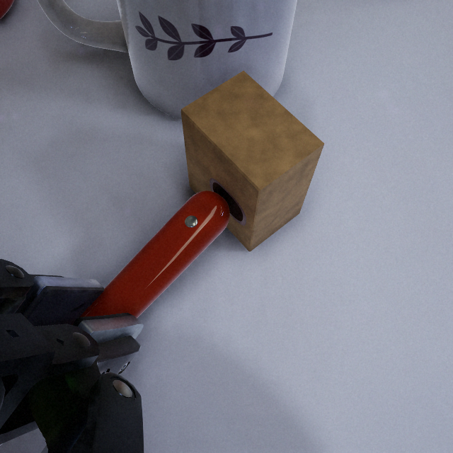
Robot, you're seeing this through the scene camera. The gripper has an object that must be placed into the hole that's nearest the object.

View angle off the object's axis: 72.8 degrees
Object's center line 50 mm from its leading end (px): (131, 292)
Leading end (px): (222, 198)
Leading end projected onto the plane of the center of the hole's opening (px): (225, 196)
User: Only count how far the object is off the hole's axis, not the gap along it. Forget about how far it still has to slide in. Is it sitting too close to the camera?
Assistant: Yes
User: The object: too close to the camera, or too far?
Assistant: Too close
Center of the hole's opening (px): (227, 201)
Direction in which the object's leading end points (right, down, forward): [0.66, -0.71, 0.26]
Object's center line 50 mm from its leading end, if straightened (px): (115, 274)
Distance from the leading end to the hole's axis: 3.2 mm
